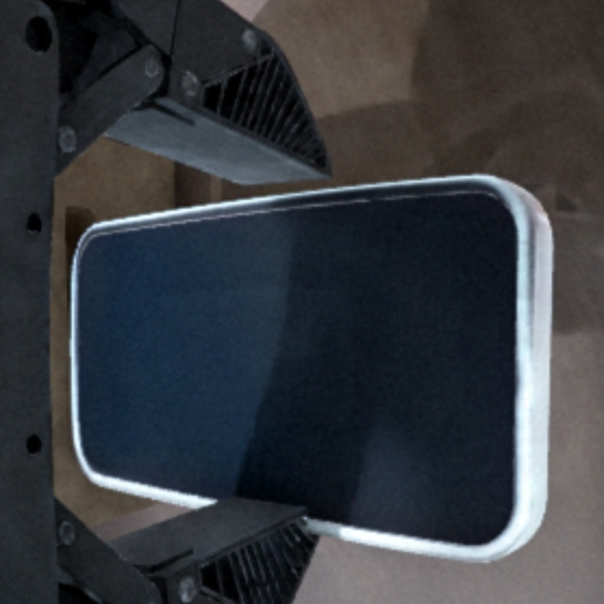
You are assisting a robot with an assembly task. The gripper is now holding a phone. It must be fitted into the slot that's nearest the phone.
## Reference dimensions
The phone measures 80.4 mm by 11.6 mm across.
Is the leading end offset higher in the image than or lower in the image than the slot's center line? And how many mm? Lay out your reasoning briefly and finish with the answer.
Leading end at (82, 353), slot at (85, 330)
Gap along the axis ≈ 6.3 mm
Pushed straight in, it lands at (70, 355)
Its miss has a component of 22.2 px down in the image
Scale that way ≈ 3.05 px/mm
Offset = 22.2 / 3.05 = 7.3 mm
Answer: 7.3 mm lower
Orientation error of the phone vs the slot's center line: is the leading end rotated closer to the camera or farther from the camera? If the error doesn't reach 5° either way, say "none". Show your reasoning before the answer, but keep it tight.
Leading end at (82, 353)
50 mm back along its center line: (176, 357)
If it were straight, that would be at (198, 337)
The difference has a component of 21.1 px closer to the camera
At about 2.13 px/mm, that's 21.1 / 2.13 = 9.9 mm
Its rear end leans asin(9.9 / 50) = 11° that way, so its leading end points farther from the camera
Answer: farther
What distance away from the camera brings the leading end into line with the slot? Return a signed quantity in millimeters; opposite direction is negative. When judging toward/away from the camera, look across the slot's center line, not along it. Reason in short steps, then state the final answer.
Leading end at (82, 353), slot at (85, 330)
Gap along the axis ≈ 6.3 mm
Pushed straight in, it lands at (70, 355)
Its miss has a component of 17.6 px closer to the camera
Scale that way ≈ 2.08 px/mm
Offset = 17.6 / 2.08 = 8.5 mm
Answer: 8.5
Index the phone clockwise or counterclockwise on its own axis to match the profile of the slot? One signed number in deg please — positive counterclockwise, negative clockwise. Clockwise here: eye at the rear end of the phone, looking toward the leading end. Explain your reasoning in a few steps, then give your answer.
Across its leading end, its midline runs from (85, 253) to (85, 453)
Matched to the slot, that would run from (83, 253) to (87, 453)
So it's rolled about 1° clockwise
Answer: 1
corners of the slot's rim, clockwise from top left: (64, 204), (95, 209), (112, 453), (83, 459)
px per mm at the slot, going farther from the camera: 2.0
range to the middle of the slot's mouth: 27.0 cm
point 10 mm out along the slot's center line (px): (105, 327)
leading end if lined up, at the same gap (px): (97, 328)
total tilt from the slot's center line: 13°
